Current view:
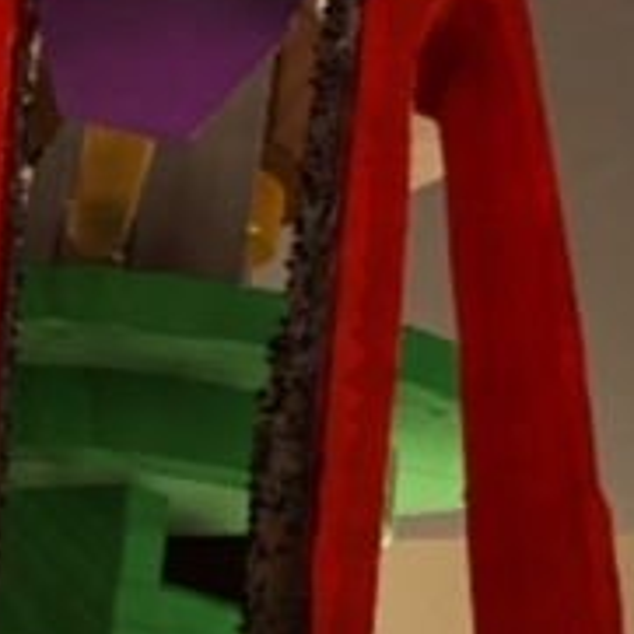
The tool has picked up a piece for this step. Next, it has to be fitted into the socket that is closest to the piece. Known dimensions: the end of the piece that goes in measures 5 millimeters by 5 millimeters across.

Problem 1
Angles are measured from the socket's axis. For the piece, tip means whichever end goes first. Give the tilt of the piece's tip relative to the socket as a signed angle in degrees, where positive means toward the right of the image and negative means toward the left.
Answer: -5°

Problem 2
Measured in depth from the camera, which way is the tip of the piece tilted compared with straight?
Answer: Away from the camera

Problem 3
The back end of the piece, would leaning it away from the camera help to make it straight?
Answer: Yes

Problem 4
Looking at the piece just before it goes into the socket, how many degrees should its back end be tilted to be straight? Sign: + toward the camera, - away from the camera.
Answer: -2°
